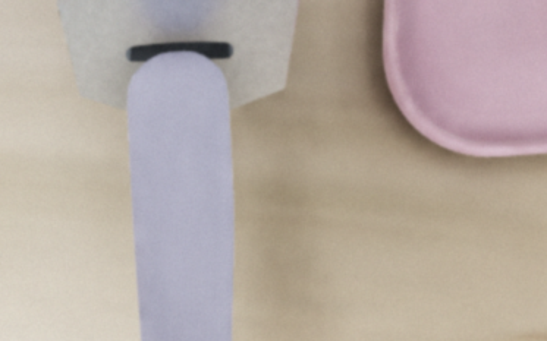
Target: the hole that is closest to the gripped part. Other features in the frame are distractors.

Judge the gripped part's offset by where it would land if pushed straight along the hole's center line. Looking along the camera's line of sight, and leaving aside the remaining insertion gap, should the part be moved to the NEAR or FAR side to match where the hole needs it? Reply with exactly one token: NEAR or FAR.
FAR
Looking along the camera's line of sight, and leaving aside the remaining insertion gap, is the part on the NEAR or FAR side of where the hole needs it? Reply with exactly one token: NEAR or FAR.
NEAR
